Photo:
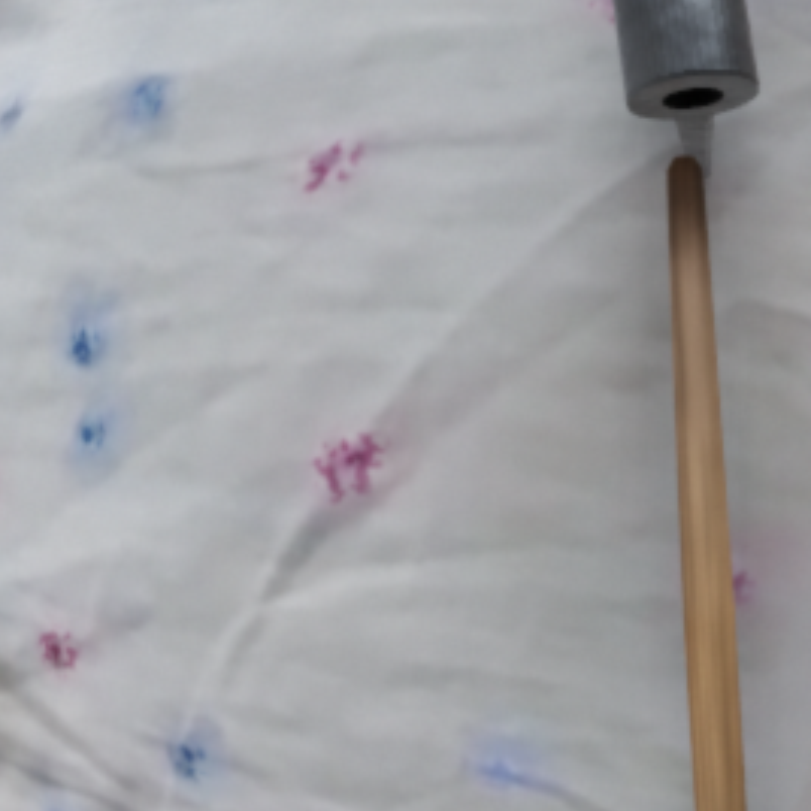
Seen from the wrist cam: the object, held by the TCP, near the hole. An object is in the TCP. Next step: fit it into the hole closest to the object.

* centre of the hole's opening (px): (693, 98)
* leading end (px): (684, 158)
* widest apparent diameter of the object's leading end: 37 px
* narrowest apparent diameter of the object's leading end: 10 px
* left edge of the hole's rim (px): (661, 102)
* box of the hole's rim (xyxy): [662, 87, 723, 108]
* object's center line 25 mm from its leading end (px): (696, 387)
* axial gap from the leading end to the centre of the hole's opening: 5.2 mm
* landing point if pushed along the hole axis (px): (677, 114)

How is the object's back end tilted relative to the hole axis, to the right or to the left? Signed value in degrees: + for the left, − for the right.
4.6

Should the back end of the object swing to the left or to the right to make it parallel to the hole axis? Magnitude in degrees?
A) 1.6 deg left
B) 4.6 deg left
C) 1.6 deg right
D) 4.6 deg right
D

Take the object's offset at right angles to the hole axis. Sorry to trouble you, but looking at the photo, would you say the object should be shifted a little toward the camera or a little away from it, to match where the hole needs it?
toward

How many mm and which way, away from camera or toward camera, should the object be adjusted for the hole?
4.6 mm toward the camera.
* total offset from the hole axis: 4.9 mm
